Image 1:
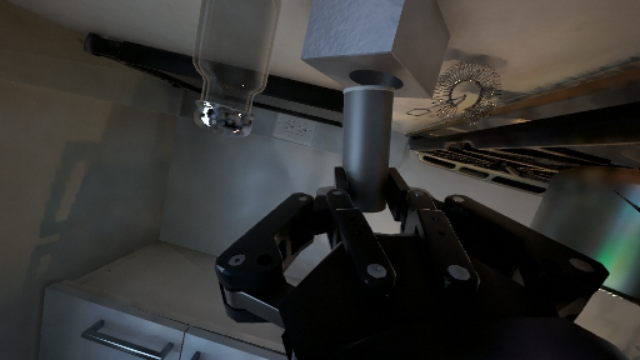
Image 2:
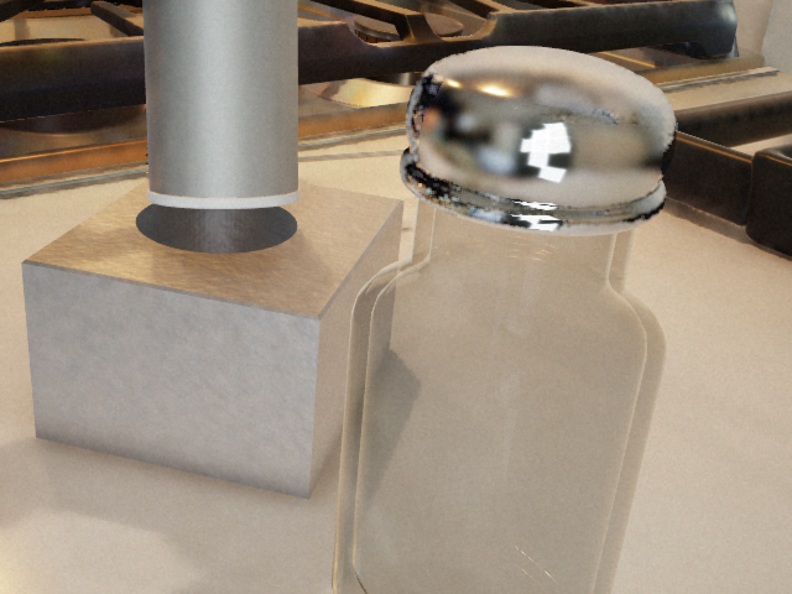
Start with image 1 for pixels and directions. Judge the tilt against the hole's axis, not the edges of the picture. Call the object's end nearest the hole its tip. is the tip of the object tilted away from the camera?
no
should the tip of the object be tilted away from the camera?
yes
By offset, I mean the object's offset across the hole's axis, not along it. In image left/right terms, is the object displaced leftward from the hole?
Yes
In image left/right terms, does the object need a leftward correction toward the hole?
No
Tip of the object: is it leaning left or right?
Left.
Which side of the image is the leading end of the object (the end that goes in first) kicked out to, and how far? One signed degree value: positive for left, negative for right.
12°
